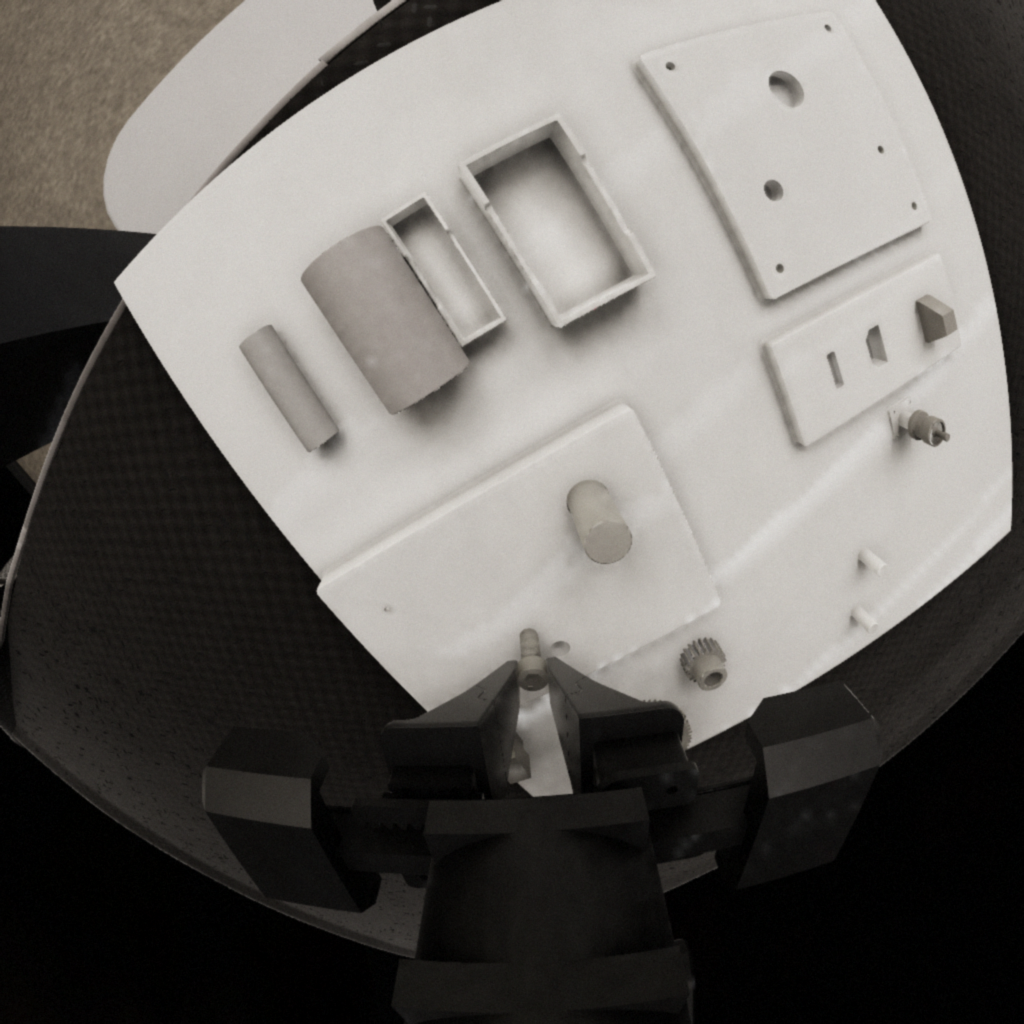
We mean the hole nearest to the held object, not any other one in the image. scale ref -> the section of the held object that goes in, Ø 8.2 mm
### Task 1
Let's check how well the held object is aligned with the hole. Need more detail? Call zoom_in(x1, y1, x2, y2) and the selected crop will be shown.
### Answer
zoom_in(450, 560, 600, 710)
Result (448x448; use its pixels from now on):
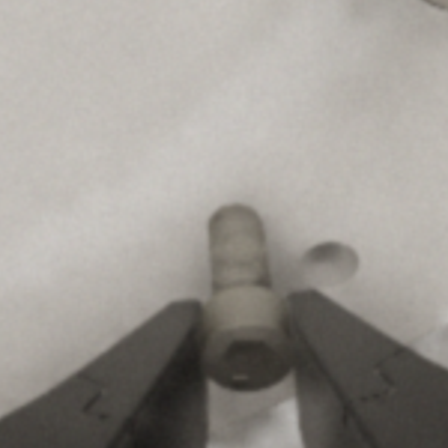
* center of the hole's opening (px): (328, 266)
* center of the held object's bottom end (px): (235, 225)
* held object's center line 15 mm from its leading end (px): (242, 292)
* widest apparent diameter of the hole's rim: 59 px
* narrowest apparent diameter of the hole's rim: 44 px
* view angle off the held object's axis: 39 degrees
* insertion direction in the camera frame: [-0.05, -0.41, 0.91]
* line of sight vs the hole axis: 40 degrees
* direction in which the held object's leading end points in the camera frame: [-0.04, -0.42, 0.91]
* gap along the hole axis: 1 mm
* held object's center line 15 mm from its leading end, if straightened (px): (243, 291)

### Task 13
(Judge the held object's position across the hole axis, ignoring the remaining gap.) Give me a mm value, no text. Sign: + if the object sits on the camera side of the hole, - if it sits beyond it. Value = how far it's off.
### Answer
12

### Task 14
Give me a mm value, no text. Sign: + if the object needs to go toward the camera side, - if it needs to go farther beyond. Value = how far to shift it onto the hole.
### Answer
-12

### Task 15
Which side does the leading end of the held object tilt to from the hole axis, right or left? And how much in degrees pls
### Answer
1 degree right
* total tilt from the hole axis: 1 degree
